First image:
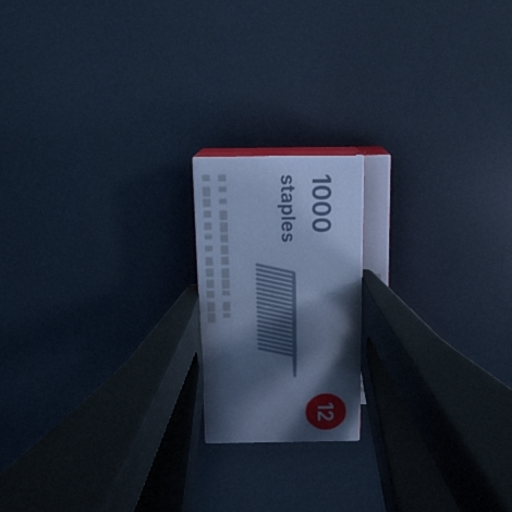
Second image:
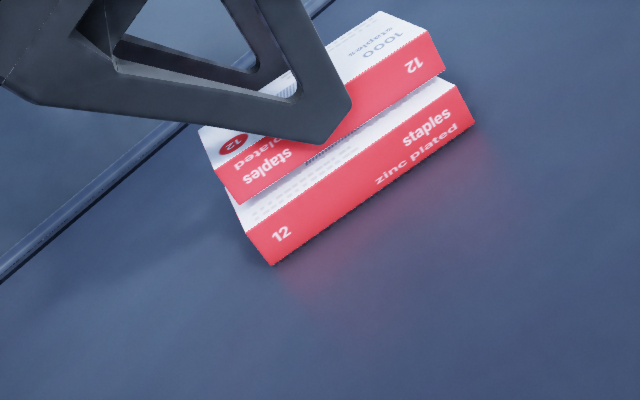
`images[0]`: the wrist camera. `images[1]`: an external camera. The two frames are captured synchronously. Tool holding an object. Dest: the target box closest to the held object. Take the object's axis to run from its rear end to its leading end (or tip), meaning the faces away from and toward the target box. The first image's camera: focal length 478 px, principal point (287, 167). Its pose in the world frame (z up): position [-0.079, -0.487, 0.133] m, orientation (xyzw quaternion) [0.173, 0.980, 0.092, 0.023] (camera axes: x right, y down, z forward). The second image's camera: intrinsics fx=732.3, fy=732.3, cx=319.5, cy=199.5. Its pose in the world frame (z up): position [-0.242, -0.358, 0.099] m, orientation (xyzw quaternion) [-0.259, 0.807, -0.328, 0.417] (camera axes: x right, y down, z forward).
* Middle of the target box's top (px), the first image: (316, 287)
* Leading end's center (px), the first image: (280, 283)
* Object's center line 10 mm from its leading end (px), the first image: (280, 301)
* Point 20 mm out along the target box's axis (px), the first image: (321, 329)
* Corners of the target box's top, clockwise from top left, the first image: (238, 155), (392, 152), (388, 407), (249, 408)
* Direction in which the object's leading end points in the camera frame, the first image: [-0.01, -0.17, 0.99]
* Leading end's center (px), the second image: (325, 119)
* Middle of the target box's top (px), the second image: (330, 139)
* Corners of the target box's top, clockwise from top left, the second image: (221, 186), (405, 59), (457, 84), (242, 232)
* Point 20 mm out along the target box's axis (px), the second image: (294, 81)
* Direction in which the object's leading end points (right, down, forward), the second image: [0.48, 0.75, 0.46]
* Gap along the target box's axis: 2 mm
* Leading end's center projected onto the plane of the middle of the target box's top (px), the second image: (329, 125)
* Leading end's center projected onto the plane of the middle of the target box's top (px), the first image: (281, 279)
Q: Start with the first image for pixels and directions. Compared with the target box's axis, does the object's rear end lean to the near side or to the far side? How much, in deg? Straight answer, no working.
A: 1 deg to the near side
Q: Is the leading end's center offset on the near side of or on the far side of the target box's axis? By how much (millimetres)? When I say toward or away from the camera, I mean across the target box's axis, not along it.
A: 2 mm to the near side
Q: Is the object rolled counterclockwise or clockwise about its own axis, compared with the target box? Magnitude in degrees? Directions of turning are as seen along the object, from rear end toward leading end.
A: 1 deg clockwise
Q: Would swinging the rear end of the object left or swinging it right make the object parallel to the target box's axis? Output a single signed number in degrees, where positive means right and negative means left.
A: -1
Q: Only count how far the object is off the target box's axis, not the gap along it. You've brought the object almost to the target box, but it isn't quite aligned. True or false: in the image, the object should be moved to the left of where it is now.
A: False
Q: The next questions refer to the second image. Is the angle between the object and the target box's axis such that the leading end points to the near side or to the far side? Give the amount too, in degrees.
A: 1 deg to the far side
